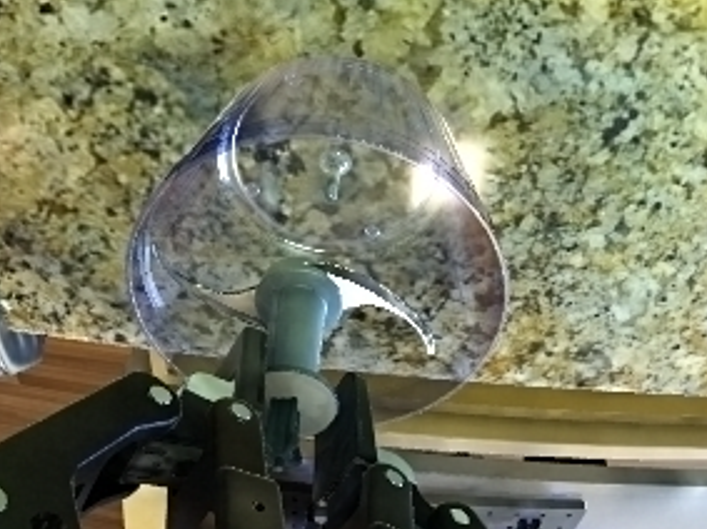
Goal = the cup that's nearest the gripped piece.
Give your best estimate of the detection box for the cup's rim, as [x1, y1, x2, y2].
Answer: [131, 138, 502, 422]
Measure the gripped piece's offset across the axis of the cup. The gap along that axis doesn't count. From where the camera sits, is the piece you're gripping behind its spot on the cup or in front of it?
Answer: In front
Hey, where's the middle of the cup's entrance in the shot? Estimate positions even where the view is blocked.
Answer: (313, 306)
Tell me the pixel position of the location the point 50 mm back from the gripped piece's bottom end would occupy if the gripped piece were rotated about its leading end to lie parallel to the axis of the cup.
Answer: (279, 401)
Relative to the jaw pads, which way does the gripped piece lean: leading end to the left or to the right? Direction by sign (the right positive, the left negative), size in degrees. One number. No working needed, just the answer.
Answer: -1
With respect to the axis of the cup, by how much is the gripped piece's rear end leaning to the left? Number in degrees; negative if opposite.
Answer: -3
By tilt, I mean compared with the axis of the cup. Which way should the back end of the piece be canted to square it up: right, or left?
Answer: It should be canted left.
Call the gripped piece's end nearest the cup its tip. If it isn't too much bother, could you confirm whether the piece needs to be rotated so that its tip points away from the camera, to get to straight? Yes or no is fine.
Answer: No
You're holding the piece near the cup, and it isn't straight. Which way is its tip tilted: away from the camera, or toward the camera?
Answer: away
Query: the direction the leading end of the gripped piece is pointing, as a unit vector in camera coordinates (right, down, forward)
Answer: [0.04, -0.54, 0.84]
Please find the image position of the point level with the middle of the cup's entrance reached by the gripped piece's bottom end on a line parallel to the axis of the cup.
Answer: (300, 283)
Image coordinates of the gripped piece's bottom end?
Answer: (300, 287)
